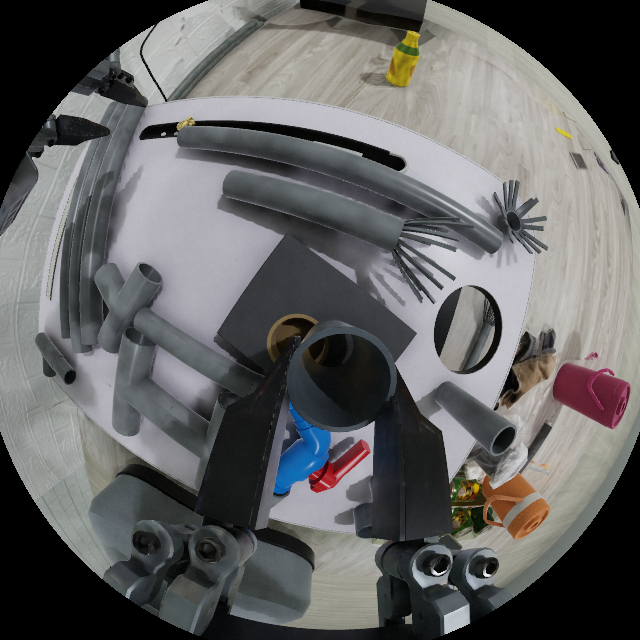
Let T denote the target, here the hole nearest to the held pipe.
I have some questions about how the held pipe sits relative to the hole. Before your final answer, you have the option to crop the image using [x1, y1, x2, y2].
[220, 260, 440, 480]
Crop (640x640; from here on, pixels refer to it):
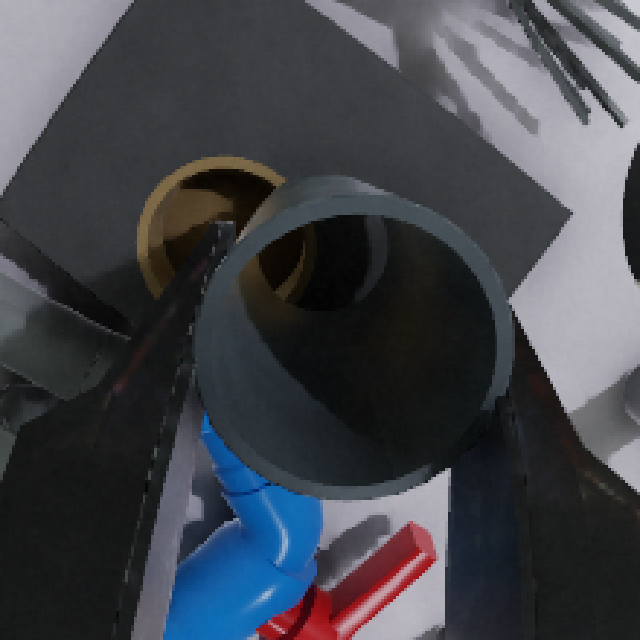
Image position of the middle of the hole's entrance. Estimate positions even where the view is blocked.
[225, 247]
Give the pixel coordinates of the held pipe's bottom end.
[322, 247]
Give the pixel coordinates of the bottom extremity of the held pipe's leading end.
[322, 320]
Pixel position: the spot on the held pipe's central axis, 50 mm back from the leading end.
[339, 303]
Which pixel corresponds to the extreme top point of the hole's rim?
[224, 167]
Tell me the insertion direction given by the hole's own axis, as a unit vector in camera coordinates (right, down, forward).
[0.01, -0.09, 1.00]
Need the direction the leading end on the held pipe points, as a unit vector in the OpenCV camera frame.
[0.01, -0.03, 1.00]
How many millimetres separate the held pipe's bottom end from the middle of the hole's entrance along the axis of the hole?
Unclear from nearly end-on: roughly 1 to 16 mm. A look from the side would help.
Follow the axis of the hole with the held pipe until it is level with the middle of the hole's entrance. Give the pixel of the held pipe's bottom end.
[321, 241]
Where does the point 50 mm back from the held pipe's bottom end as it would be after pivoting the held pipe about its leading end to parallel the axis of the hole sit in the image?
[335, 326]
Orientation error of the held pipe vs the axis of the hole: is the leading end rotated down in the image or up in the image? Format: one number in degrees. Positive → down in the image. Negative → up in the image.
+3.4
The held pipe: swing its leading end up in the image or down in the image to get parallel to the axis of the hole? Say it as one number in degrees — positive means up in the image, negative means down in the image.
+3.4
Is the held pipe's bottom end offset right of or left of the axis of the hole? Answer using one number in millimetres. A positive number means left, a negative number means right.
-19.8
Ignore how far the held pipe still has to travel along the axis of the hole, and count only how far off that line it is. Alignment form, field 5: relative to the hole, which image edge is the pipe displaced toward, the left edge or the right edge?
Right edge
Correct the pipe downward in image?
Yes
